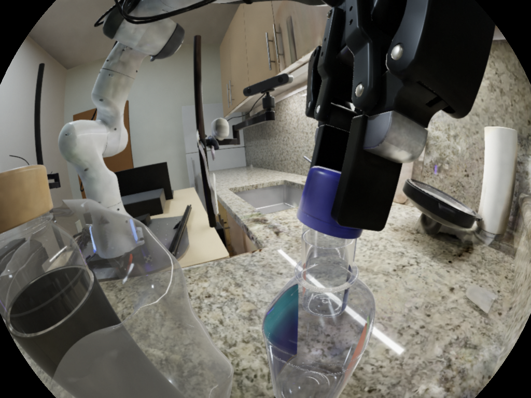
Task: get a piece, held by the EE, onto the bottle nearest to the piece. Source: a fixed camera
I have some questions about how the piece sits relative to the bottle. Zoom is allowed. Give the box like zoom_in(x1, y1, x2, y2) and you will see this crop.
zoom_in(280, 170, 380, 270)
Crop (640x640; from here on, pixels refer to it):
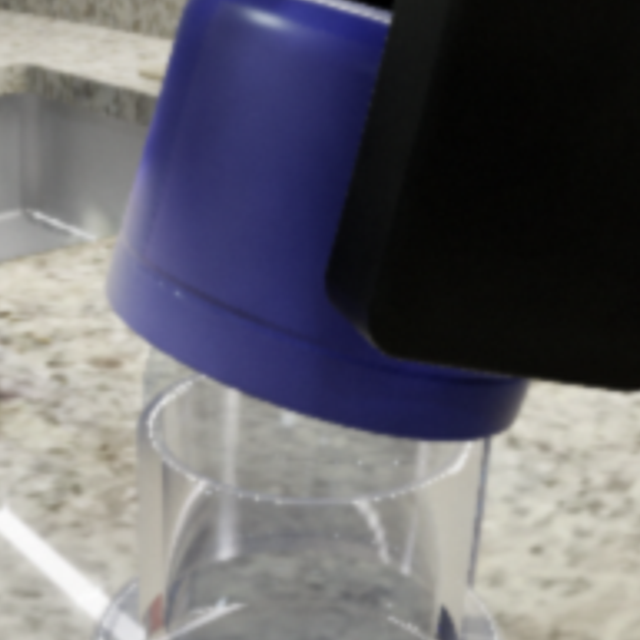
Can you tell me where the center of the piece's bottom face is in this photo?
[312, 345]
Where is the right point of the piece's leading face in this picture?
[514, 406]
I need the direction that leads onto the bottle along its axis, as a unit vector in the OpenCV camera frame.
[0.08, 0.96, 0.25]
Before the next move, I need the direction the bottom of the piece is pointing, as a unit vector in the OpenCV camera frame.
[-0.22, 0.95, 0.24]
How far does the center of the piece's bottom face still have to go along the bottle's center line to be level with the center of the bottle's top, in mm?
6 mm
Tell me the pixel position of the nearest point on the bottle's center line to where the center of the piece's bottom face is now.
[313, 345]
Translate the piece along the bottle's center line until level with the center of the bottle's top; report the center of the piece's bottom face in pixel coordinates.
[309, 423]
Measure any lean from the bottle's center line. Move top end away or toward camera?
toward
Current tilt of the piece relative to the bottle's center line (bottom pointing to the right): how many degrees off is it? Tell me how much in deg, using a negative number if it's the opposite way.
-16
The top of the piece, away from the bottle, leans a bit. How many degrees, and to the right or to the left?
16° to the right
